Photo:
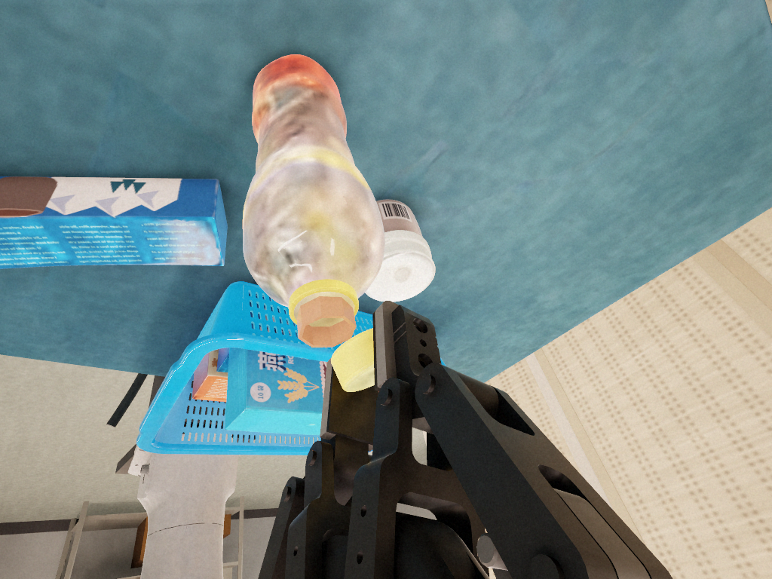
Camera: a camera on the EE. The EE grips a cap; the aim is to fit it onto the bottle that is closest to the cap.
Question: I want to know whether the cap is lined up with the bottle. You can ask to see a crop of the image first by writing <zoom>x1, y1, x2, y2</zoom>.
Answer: <zoom>270, 260, 450, 440</zoom>
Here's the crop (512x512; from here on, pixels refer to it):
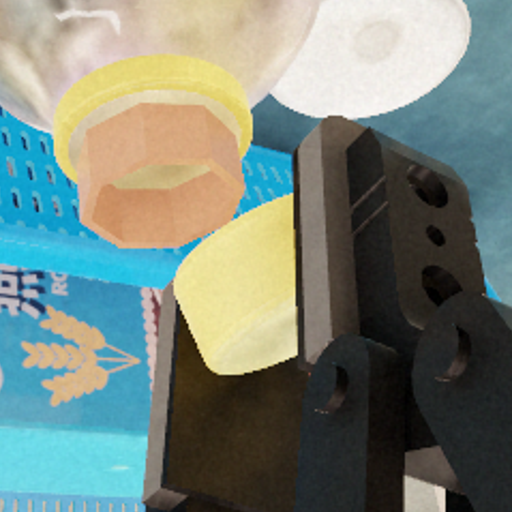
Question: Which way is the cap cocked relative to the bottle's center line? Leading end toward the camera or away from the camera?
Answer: Toward
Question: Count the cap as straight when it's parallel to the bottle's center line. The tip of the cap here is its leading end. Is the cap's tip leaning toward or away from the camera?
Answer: It's leaning toward the camera.
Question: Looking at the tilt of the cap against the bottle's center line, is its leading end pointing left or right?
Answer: Left
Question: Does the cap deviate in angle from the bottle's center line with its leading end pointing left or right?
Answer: Left
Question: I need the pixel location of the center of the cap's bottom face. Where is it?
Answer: [266, 239]
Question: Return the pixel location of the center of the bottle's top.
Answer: [163, 205]
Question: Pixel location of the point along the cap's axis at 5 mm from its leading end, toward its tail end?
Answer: [281, 269]
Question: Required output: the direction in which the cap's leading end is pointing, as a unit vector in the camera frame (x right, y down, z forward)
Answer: [-0.45, -0.80, 0.41]
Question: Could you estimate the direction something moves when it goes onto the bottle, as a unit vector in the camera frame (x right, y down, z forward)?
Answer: [-0.20, -0.76, 0.62]
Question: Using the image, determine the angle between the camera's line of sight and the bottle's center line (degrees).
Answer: 56
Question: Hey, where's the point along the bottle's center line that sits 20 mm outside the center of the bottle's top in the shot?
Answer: [179, 328]
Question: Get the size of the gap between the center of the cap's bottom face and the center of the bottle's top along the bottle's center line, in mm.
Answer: 9.1
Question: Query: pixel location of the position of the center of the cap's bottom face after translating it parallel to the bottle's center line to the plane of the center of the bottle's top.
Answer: [256, 186]
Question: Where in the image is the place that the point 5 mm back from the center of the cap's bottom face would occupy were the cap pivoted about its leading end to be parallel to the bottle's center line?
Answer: [272, 269]
